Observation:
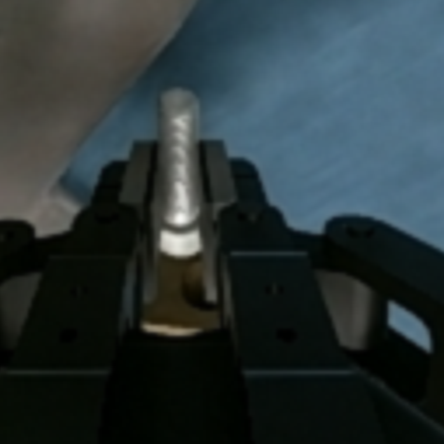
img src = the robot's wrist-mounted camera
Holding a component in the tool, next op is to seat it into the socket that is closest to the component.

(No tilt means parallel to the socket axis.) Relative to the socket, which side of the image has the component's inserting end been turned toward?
Left
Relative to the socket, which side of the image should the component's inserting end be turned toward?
Right
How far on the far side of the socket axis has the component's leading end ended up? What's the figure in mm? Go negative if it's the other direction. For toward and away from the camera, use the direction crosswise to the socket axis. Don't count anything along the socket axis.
+3.2
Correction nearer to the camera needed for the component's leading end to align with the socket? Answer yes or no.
Yes
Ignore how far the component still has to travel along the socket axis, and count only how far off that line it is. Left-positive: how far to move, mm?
-4.9 mm
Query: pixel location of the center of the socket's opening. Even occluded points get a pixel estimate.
(208,284)
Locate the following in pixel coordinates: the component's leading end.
(180,234)
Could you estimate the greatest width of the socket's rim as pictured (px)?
56 px
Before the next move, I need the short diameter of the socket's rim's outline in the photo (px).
51 px
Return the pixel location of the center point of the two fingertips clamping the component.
(179,187)
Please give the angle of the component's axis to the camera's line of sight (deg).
38°
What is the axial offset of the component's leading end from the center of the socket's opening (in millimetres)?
22.1 mm
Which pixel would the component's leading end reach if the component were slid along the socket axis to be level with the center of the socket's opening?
(190,278)
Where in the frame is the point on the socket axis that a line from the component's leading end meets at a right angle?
(199,240)
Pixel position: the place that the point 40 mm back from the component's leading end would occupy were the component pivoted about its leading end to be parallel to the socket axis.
(157,134)
